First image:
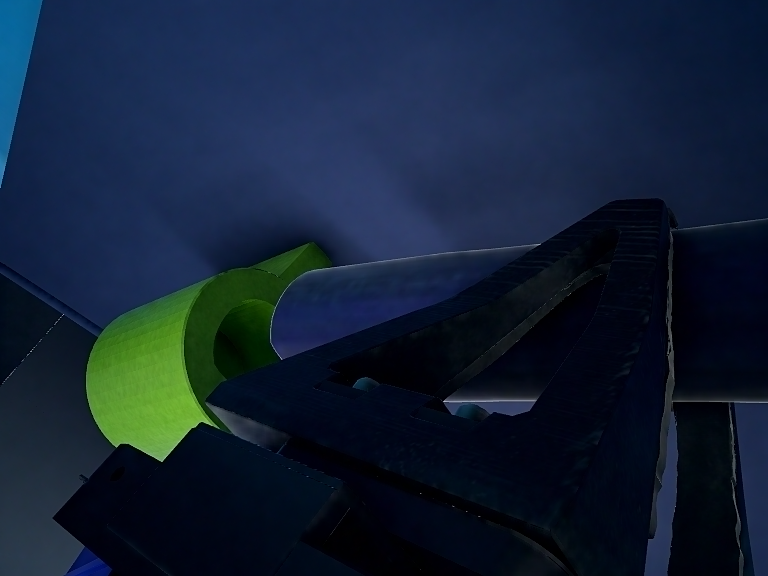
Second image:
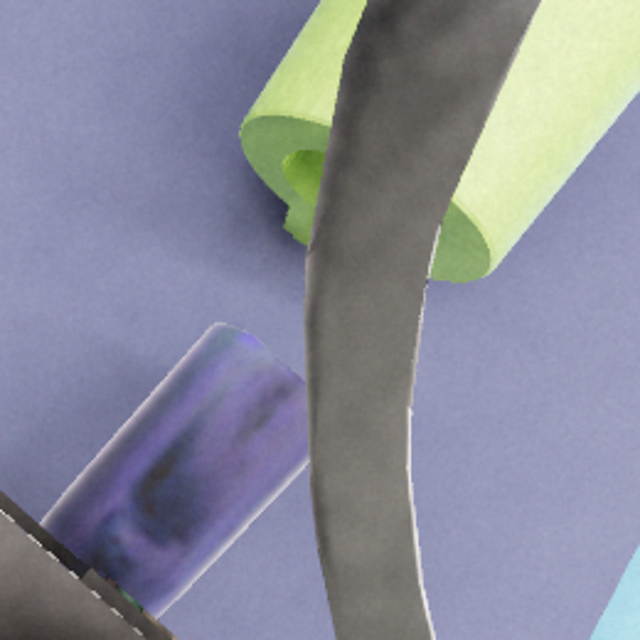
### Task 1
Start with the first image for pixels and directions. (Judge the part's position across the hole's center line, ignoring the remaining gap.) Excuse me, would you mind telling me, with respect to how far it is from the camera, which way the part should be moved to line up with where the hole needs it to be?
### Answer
Farther from the camera

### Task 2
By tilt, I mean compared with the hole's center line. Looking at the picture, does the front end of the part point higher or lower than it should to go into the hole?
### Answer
higher
